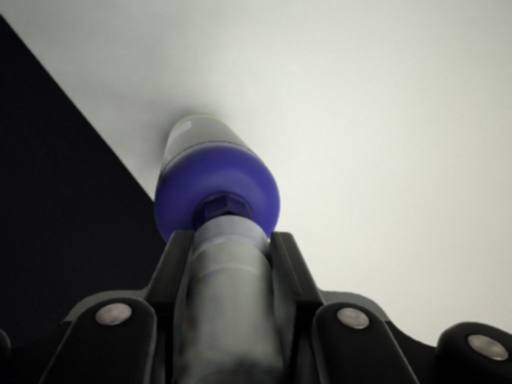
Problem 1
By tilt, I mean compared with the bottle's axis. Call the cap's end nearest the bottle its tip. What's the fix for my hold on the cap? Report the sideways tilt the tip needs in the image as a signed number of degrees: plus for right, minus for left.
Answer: -7.3°
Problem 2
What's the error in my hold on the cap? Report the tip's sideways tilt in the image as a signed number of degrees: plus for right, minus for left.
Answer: 7.3°
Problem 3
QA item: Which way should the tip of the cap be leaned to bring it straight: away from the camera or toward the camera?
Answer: The tip should be leaned 2.9° toward the camera.
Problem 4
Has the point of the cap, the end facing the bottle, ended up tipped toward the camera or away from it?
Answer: Away from it
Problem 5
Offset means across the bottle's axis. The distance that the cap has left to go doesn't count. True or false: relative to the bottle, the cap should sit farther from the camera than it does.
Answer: False
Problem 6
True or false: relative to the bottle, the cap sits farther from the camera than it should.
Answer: True
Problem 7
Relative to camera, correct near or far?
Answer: Near
